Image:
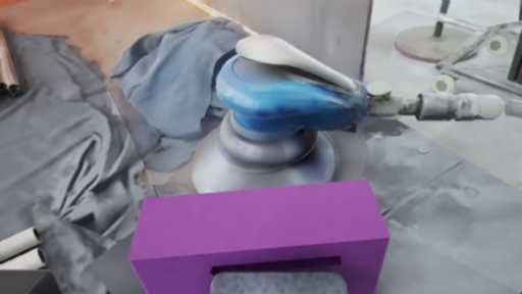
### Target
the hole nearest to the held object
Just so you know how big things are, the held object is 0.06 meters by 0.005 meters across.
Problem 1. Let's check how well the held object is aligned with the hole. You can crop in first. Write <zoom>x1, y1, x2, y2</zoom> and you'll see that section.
<zoom>150, 54, 390, 294</zoom>
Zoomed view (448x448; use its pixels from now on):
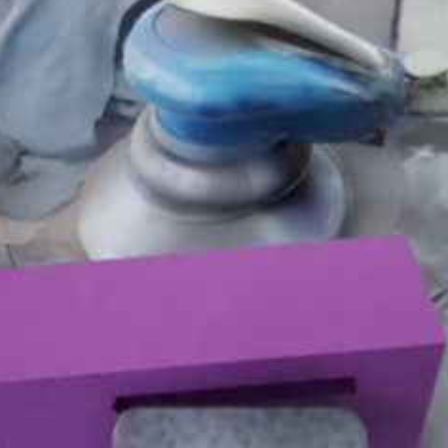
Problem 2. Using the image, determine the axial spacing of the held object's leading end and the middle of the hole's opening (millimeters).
3
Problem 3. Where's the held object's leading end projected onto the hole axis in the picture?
(237, 404)
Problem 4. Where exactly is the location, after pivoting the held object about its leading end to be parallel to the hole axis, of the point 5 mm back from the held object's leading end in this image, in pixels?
(240, 423)
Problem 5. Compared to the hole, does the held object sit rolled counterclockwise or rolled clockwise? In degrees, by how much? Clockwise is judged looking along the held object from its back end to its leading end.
1° clockwise
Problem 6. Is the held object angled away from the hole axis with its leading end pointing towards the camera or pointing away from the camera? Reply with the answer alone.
towards
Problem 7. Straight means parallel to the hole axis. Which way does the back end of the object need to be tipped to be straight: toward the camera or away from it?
The back end needs to be tipped toward the camera.
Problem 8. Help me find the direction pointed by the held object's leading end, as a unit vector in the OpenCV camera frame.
[0.01, -0.77, 0.63]
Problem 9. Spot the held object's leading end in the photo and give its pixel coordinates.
(238, 404)
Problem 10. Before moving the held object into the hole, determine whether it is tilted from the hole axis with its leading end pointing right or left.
right
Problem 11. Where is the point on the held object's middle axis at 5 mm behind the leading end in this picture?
(238, 424)
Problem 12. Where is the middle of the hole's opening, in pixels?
(237, 394)
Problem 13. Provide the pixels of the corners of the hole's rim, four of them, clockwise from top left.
(108, 397), (363, 375), (360, 392), (113, 414)
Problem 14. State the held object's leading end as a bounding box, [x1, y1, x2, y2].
[126, 400, 351, 407]
